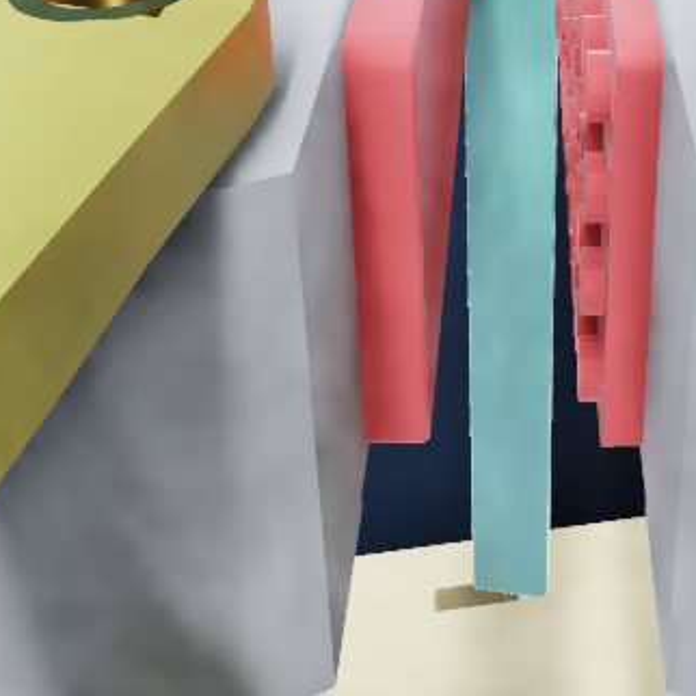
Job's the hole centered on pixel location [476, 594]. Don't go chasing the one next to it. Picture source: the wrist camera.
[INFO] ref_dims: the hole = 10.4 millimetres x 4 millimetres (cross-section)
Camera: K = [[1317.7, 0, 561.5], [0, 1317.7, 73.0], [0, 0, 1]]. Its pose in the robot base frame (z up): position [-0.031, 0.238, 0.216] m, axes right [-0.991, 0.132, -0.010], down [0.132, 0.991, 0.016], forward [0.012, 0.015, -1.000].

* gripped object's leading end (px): (511, 588)
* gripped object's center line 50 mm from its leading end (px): (511, 190)
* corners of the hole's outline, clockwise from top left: (434, 589), (518, 577), (518, 600), (433, 612)
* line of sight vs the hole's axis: 50 degrees
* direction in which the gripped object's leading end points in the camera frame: [-0.02, 0.90, 0.44]
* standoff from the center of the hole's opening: 0.0127 m
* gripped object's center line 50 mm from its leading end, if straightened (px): (437, 166)
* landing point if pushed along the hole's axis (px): (527, 679)

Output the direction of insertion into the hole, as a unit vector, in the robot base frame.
[0.00, 0.95, -0.31]

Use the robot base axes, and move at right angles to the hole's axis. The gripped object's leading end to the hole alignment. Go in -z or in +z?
-z

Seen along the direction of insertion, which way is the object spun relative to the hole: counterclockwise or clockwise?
It's spun clockwise.

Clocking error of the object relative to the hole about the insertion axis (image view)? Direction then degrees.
CW 12 deg

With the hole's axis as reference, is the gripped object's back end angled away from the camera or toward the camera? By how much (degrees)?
toward, 8 degrees

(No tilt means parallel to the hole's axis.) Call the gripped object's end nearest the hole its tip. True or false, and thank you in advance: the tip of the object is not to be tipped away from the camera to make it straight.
True

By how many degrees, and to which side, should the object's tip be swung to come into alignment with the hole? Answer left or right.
7 degrees, right

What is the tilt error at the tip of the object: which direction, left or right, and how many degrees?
Left, 7°

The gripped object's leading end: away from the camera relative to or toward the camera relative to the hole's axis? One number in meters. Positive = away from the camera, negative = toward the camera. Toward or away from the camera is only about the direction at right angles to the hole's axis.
-0.0153
